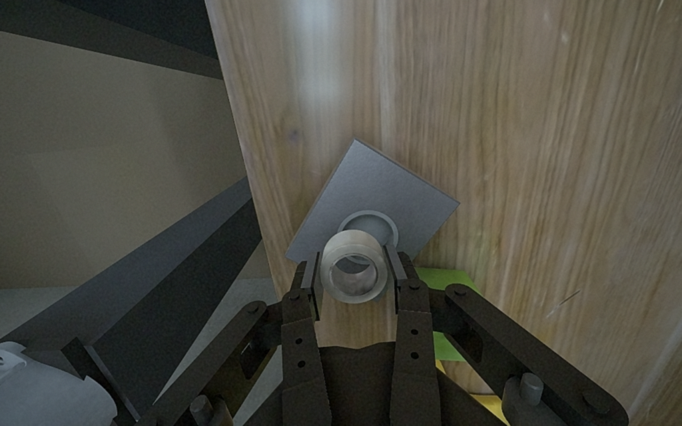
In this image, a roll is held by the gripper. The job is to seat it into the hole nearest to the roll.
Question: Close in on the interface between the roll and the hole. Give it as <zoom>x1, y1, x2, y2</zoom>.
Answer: <zoom>250, 140, 420, 310</zoom>
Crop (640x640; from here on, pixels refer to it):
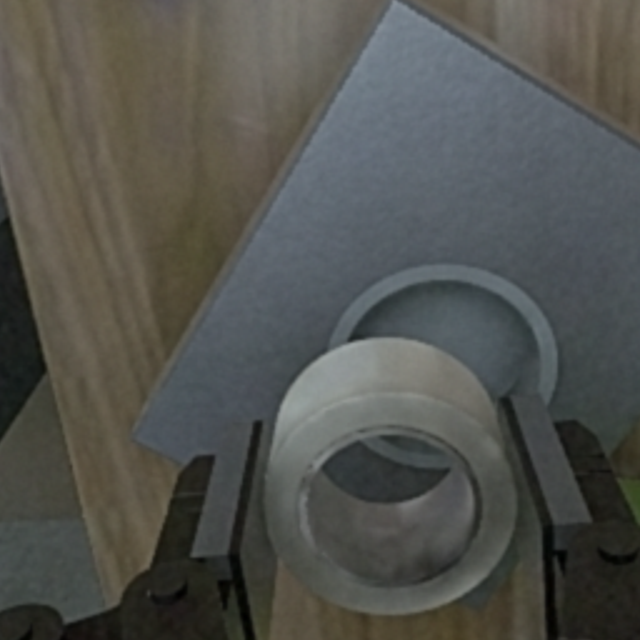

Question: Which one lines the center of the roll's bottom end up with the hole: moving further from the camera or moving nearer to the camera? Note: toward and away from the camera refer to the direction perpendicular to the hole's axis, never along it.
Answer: further

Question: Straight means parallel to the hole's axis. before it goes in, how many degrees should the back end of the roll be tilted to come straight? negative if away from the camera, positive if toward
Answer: -4°

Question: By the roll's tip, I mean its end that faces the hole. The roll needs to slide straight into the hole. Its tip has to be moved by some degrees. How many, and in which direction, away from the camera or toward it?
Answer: 4 degrees, toward the camera.

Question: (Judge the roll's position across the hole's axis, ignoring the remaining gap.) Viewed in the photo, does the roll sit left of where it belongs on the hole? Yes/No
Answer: Yes

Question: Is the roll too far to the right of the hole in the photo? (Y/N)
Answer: N

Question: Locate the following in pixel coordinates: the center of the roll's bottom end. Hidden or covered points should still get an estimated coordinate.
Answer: (386,439)

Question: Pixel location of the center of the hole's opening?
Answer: (441,371)

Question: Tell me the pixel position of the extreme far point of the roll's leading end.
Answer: (395,534)

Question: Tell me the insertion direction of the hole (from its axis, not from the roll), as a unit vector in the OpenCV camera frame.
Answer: [0.03, -0.39, 0.92]

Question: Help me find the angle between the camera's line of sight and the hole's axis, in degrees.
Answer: 29

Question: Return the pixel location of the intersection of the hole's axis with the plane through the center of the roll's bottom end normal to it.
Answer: (452,446)

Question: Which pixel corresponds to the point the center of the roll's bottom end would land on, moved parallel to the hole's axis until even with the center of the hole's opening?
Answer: (384,364)
